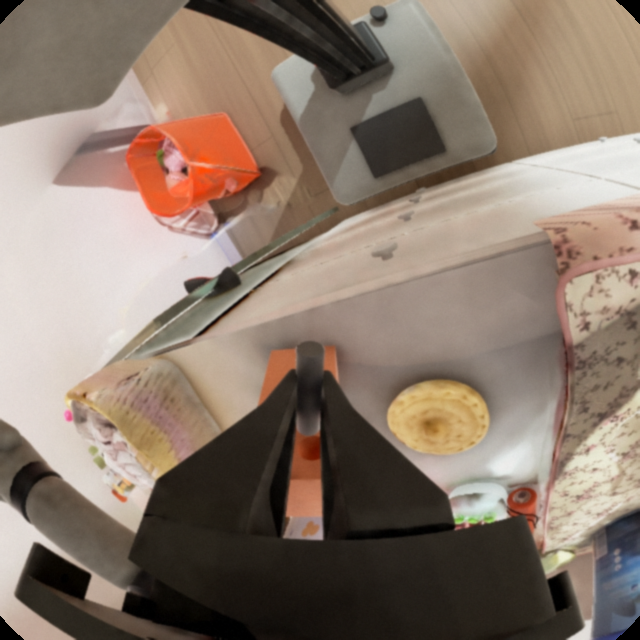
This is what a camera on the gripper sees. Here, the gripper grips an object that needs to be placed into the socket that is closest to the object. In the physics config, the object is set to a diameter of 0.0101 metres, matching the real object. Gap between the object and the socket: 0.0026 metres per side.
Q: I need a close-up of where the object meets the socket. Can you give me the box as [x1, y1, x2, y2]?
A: [240, 330, 410, 500]
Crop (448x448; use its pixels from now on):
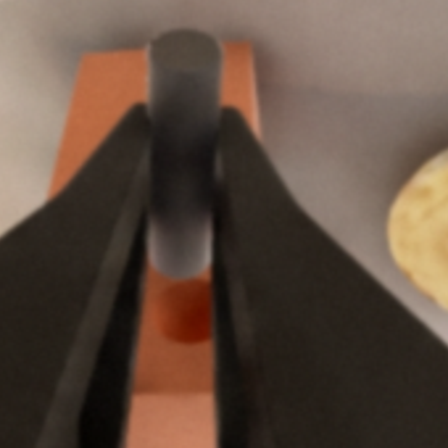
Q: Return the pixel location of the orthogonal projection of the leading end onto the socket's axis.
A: (176, 243)
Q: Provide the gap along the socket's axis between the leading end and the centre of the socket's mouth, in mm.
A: 20.3 mm
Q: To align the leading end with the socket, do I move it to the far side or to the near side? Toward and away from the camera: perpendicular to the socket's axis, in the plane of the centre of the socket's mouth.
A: far side
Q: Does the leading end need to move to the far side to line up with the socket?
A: yes
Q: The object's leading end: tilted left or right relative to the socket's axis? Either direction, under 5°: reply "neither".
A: left
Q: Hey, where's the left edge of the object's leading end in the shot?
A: (149, 264)
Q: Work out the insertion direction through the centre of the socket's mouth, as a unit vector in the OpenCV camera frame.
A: [0.12, 0.86, 0.50]
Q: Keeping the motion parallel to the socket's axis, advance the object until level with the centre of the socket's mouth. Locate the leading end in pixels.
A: (195, 327)
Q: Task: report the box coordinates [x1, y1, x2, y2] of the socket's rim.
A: [151, 279, 232, 344]
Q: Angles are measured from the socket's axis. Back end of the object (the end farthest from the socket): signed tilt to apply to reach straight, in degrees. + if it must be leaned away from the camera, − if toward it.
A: 3°
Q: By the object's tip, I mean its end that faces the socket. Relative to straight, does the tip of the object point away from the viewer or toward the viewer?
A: away
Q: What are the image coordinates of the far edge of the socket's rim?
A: (184, 280)
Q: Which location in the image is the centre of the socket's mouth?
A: (192, 310)
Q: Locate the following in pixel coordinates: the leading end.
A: (180, 260)
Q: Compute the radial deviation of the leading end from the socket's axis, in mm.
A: 4.1 mm
